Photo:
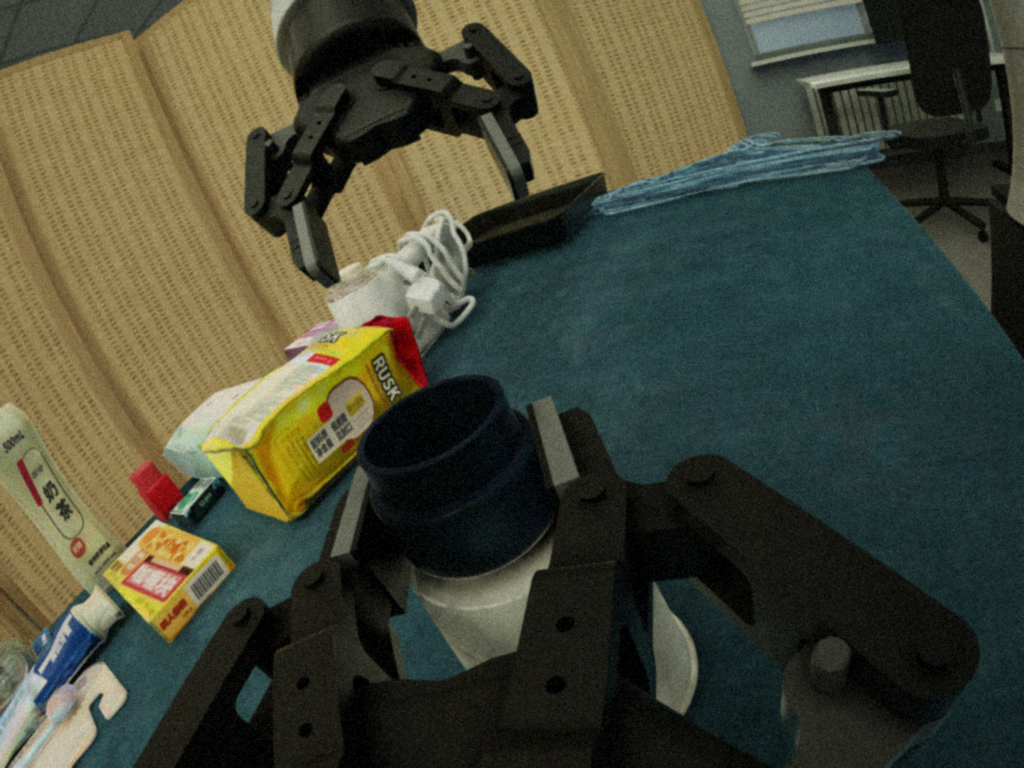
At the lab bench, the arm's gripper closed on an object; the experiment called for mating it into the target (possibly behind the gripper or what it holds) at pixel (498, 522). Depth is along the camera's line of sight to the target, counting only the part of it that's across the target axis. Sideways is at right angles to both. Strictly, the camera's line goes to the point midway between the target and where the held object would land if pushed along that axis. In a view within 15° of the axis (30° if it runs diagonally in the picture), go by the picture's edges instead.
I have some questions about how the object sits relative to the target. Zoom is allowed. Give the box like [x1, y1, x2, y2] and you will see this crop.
[320, 320, 660, 660]
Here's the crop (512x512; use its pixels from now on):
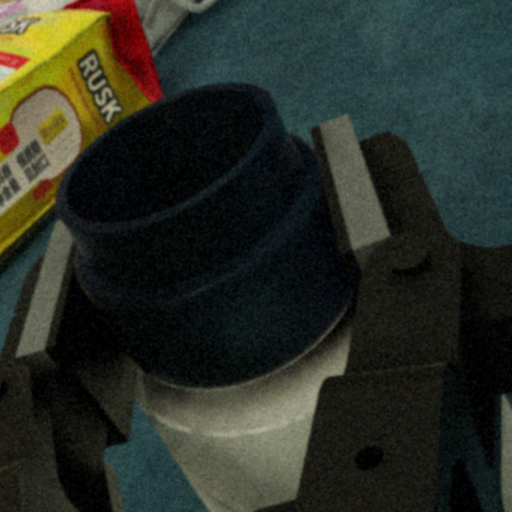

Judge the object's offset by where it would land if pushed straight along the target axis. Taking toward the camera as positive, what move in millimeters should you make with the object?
2.6 mm

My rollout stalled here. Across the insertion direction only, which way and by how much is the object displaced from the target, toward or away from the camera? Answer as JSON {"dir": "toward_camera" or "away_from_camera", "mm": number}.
{"dir": "away_from_camera", "mm": 2.6}

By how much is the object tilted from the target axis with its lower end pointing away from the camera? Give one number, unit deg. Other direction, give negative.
1

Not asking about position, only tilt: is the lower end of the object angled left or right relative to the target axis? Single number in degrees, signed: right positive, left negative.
-1
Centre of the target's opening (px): (269, 304)
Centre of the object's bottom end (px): (243, 298)
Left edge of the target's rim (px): (133, 381)
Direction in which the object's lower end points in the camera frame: [0.36, 0.82, 0.44]
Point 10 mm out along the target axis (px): (244, 261)
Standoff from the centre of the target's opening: 0.0019 m
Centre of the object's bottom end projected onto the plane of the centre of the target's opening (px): (248, 306)
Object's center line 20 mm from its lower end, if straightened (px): (190, 207)
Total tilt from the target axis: 2 degrees
